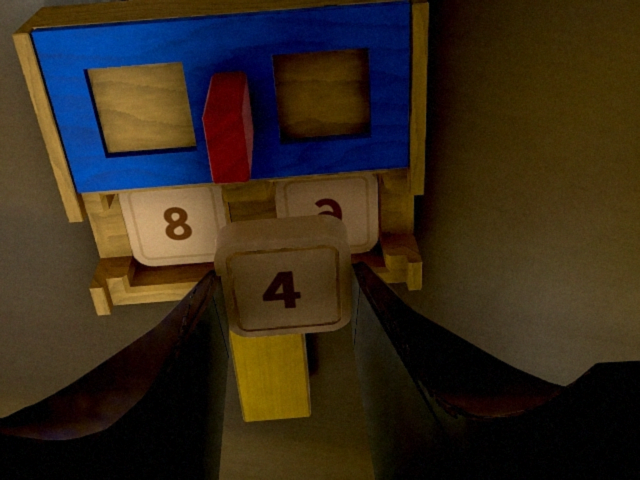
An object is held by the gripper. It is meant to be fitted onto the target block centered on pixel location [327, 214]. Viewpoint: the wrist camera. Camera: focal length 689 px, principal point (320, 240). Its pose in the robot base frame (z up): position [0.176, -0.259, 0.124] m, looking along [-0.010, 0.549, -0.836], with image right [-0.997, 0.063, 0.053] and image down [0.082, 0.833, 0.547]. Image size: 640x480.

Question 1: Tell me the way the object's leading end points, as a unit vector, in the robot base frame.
[0.01, -0.10, -0.99]

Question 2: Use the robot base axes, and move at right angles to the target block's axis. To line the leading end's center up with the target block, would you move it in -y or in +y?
+y

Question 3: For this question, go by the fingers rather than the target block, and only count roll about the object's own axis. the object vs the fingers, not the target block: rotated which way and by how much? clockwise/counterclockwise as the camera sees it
counterclockwise, 2°

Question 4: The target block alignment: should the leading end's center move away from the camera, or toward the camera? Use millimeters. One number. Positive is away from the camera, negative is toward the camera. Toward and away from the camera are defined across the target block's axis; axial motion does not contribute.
11.0

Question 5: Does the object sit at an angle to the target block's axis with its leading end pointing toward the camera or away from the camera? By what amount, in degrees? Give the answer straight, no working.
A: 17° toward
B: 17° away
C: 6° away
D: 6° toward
D

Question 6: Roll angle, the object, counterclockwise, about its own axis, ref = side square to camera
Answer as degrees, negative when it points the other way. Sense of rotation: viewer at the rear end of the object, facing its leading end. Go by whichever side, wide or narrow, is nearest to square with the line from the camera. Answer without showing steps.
3

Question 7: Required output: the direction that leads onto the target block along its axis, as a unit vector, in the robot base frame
[0.00, 0.00, -1.00]

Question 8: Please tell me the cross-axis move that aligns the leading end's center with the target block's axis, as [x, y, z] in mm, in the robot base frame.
[-11.2, 11.1, 0.0]

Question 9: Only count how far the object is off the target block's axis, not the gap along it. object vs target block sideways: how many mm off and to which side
11.3 mm, left

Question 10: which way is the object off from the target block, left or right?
left

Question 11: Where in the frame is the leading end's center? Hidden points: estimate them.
(285, 267)

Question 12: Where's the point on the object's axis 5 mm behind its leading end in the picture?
(285, 282)

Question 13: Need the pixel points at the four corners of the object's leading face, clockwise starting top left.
(211, 222), (346, 210), (350, 307), (230, 317)

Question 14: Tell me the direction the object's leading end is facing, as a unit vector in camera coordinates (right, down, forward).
[-0.06, -0.63, 0.78]

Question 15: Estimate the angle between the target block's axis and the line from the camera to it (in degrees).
31

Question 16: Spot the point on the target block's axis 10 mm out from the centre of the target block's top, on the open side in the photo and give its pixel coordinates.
(330, 234)

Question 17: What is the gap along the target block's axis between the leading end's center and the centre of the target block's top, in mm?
38.9

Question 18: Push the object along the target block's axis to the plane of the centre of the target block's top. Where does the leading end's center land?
(283, 182)

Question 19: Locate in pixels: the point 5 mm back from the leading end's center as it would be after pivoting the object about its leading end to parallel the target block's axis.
(285, 280)
